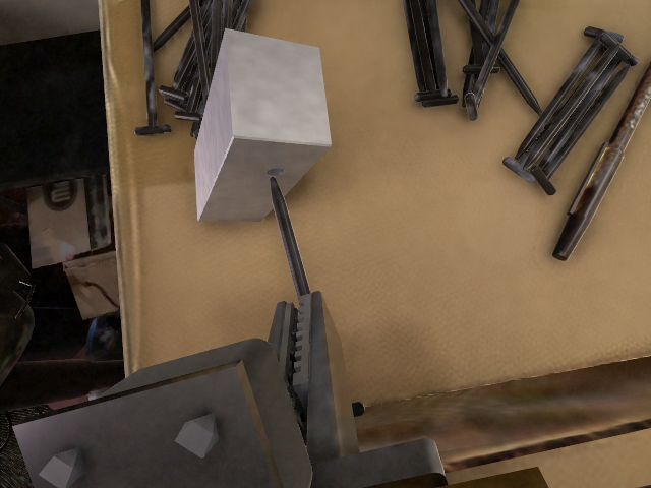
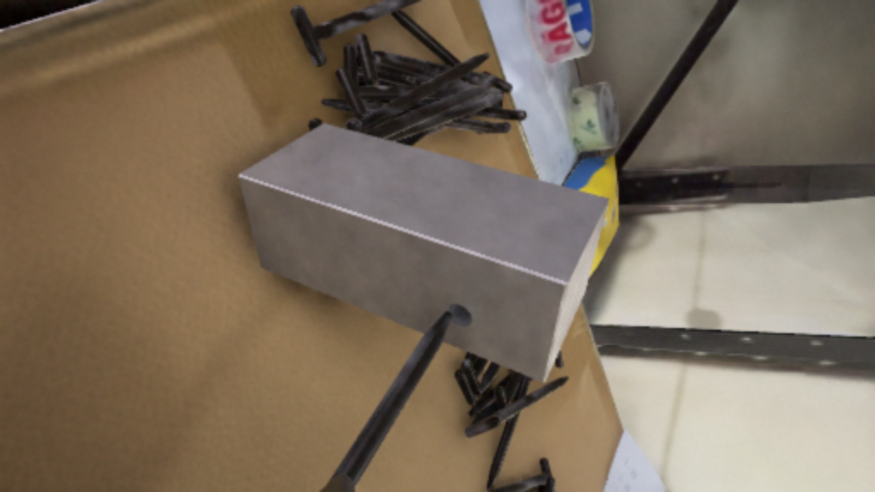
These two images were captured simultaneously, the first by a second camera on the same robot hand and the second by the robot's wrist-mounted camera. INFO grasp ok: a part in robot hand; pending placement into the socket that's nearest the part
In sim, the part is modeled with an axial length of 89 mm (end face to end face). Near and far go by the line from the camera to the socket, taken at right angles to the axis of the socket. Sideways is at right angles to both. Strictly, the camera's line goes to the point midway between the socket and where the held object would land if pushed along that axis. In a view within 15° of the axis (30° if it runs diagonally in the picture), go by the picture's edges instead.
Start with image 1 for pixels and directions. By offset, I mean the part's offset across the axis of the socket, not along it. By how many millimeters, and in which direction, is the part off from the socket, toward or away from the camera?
1.5 mm away from the camera

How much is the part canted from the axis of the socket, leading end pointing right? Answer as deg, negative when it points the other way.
-9.9

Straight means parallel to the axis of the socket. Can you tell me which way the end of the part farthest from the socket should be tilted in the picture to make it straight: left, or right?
Left

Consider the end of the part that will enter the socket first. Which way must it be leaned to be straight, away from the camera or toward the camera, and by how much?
Away from the camera, 4.7°

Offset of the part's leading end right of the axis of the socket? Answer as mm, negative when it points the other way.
-1.7

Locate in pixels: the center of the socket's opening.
[276, 172]

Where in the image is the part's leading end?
[271, 177]

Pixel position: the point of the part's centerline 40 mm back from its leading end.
[300, 282]

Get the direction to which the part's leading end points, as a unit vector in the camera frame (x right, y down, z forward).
[-0.27, -0.96, 0.10]

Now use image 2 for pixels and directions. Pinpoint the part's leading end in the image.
[449, 312]

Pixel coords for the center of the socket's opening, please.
[459, 315]

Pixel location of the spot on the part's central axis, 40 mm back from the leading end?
[354, 464]

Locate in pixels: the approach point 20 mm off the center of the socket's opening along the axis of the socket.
[418, 374]

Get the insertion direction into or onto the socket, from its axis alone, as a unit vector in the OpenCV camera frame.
[0.46, -0.54, 0.71]

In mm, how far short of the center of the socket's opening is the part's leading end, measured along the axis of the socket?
1.3 mm

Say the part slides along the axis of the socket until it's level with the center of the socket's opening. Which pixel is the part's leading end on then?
[452, 309]

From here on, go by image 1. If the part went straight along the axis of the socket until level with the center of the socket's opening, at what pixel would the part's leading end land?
[271, 173]

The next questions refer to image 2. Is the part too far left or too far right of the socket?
left
